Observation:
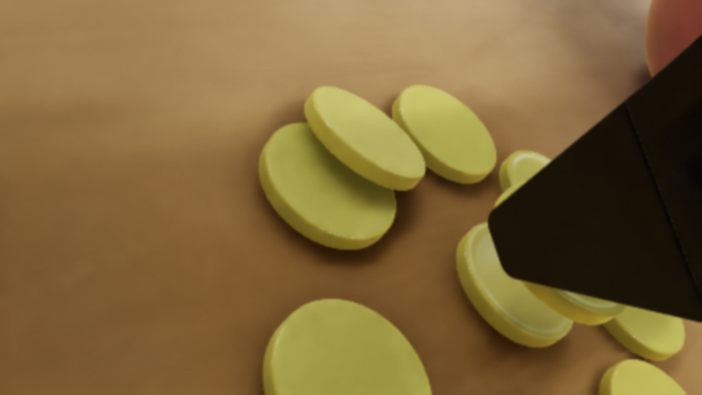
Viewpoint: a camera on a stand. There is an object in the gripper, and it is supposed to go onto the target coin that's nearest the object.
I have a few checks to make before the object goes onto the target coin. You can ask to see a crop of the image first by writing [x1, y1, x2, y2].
[312, 5, 702, 395]
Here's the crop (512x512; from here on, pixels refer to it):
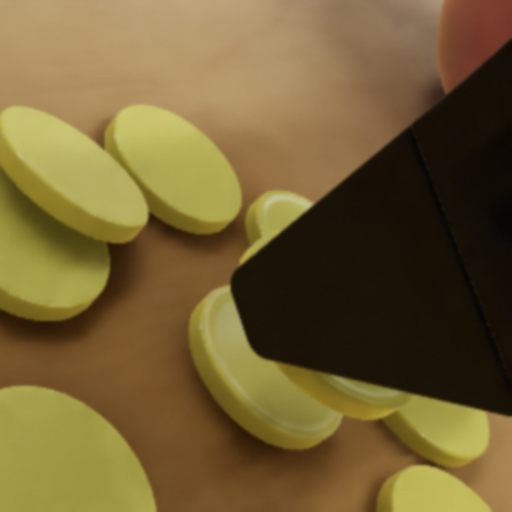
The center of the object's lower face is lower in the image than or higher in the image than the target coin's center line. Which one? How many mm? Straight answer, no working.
Lower, 0.6 mm
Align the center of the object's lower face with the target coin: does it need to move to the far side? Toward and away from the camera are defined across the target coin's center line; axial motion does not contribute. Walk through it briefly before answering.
Leading end at (319, 327), target coin at (275, 357)
Gap along the axis ≈ 16.5 mm
Pushed straight on, it lands at (242, 388)
Its miss has a component of 45.2 px to the near side
Scale that way ≈ 3.8 px/mm
Offset = 45.2 / 3.8 = 11.9 mm
So: Yes
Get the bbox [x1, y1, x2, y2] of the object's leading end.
[234, 245, 400, 421]
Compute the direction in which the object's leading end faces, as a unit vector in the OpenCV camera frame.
[-0.49, 0.60, 0.63]
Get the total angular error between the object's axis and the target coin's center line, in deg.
0°
